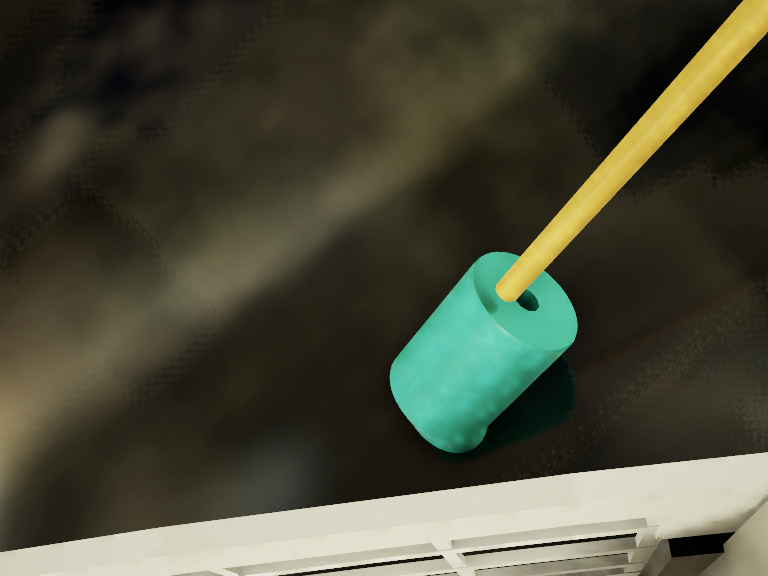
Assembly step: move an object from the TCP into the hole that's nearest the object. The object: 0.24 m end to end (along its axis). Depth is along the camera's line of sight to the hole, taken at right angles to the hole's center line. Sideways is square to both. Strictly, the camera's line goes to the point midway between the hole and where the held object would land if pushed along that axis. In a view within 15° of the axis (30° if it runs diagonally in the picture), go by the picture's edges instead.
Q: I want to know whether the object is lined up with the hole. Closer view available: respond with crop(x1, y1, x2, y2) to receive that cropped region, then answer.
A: crop(380, 190, 570, 380)
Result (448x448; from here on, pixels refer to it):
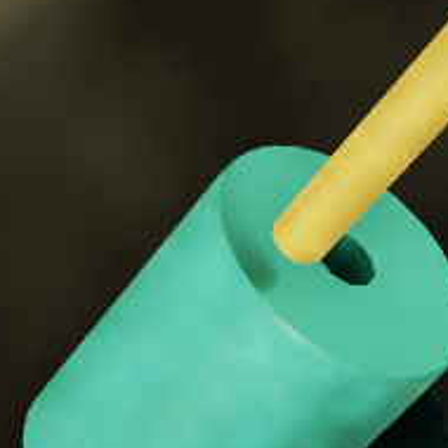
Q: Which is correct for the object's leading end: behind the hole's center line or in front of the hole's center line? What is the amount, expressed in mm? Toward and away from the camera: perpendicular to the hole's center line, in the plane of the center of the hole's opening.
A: in front, 9.4 mm
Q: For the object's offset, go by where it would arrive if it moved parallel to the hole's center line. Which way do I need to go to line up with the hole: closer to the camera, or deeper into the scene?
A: Deeper into the scene.
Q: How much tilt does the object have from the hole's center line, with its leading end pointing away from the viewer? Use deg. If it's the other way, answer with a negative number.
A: -10.8
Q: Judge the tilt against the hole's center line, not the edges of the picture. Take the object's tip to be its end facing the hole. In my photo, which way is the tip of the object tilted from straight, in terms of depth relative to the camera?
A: Toward the camera
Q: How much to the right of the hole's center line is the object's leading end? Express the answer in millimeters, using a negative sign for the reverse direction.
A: -3.7
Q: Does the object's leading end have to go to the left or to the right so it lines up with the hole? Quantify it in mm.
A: right, 3.7 mm
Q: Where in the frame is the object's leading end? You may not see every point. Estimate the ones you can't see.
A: (290, 247)
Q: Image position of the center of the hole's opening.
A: (344, 257)
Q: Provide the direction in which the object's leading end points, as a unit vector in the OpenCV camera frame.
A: [-0.55, 0.68, 0.49]
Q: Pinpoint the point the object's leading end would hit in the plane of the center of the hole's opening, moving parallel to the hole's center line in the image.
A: (265, 276)
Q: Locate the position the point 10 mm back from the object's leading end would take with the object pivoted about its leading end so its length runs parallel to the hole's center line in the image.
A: (362, 166)
